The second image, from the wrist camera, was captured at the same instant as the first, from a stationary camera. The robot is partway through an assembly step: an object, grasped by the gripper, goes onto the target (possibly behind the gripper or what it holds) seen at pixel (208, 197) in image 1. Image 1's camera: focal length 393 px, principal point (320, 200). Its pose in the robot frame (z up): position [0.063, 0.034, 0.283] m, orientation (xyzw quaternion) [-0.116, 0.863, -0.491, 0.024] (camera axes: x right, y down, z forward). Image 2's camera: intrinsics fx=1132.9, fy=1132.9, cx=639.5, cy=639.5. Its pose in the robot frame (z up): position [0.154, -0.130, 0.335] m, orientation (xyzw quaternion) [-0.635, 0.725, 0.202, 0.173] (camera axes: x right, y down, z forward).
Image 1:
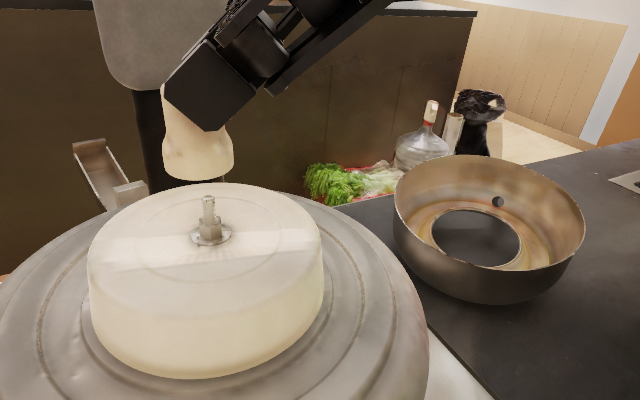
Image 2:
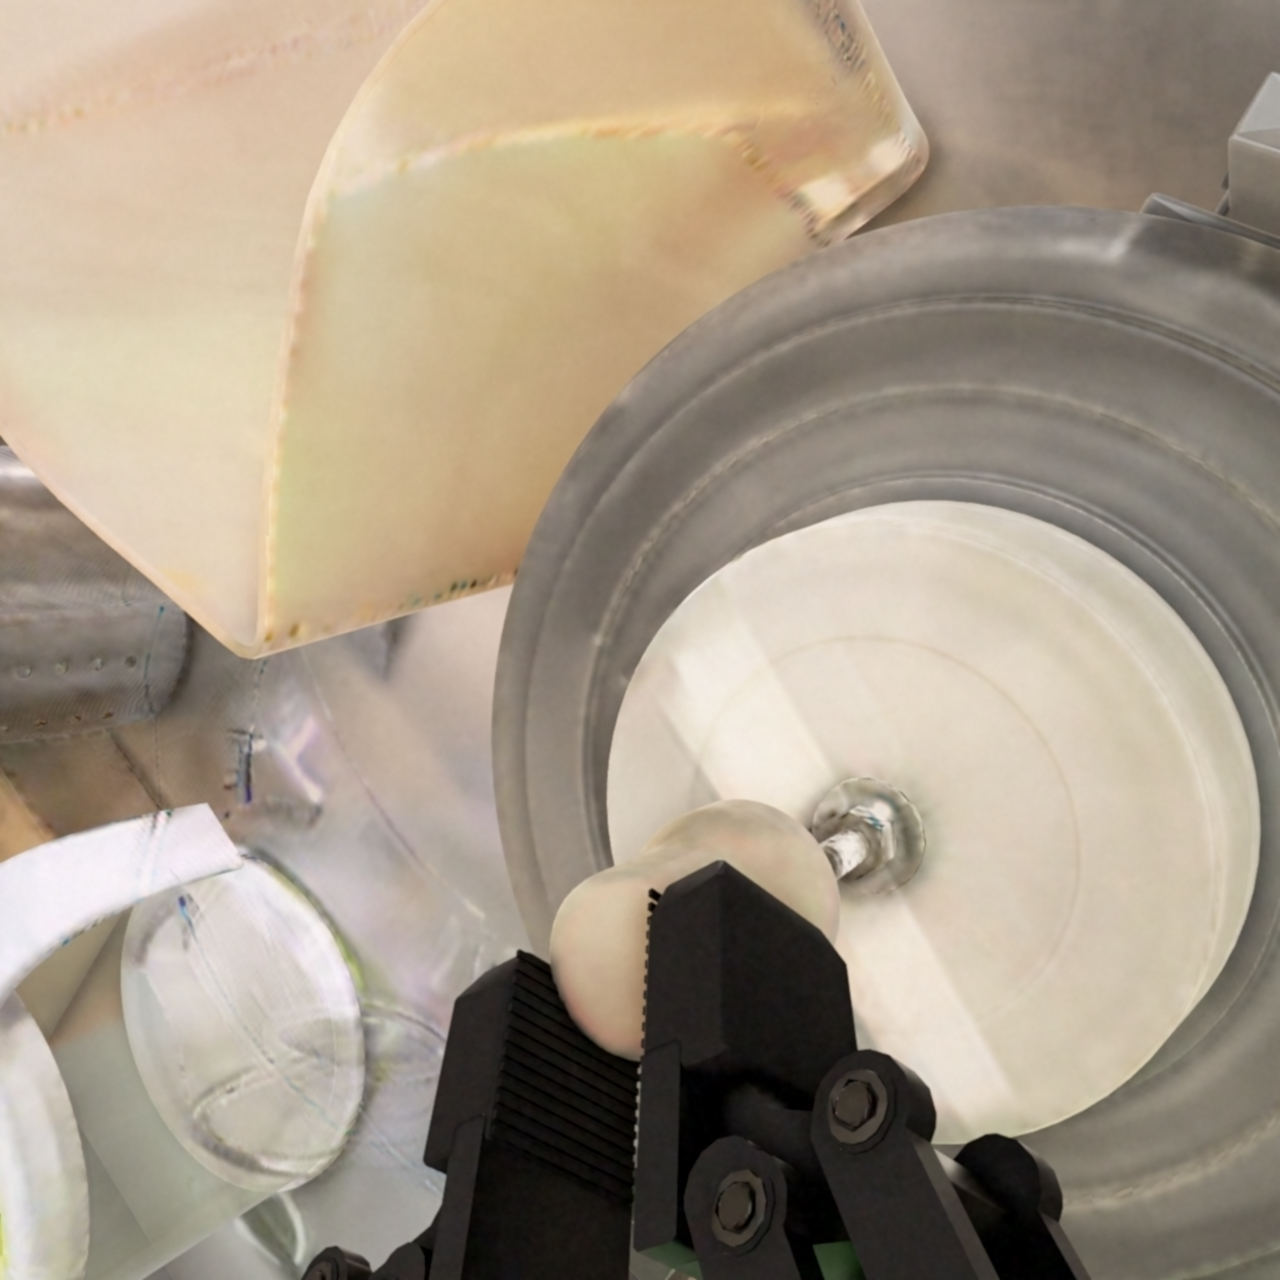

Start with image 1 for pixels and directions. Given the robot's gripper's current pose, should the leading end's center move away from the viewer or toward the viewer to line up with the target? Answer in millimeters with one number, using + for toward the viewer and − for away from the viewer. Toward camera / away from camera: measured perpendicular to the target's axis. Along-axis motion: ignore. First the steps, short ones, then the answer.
Image 1: leading end at (200, 165), target at (208, 197)
Image 2: leading end at (748, 896), target at (822, 865)
Let g be the gap along the axis, d the offset away from image 1's camera, and s the offset to the right in image 1
s ≈ -1.7 mm
In image 1 it looks 10.8 mm out along the axis: 0.86 g + 0.51 d = 10.8
In image 2 it looks 8.8 mm out along the axis: 0.44 g - 0.9 d = 8.8
Solving: g = 14.2 mm, d = -2.8 mm
So: -2.8

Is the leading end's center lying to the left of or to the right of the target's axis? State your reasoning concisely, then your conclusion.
Leading end at (200, 165), target at (208, 197)
Gap along the axis ≈ 14.2 mm
Pushed straight on, it lands at (203, 201)
Its miss has a component of 5.0 px to the left
Scale that way ≈ 2.93 px/mm
Offset = 5.0 / 2.93 = 1.7 mm
So: left

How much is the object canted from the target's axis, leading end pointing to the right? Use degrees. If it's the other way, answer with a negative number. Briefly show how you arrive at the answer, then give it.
Leading end at (200, 165)
10 mm back along its center line: (197, 137)
If it were straight, that would be at (197, 137)
The difference has a component of 0.5 px to the left
At about 3.26 px/mm, that's 0.5 / 3.26 = 0.2 mm
Its rear end leans asin(0.2 / 10) = 1° that way, so its leading end points to the right
So: 1
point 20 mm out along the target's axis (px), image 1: (203, 146)
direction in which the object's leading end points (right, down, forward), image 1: [-0.06, 0.86, 0.51]
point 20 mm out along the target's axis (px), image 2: (752, 912)
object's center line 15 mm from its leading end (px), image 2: (684, 933)
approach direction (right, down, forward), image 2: [0.51, -0.07, 0.86]
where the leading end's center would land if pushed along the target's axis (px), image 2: (798, 865)
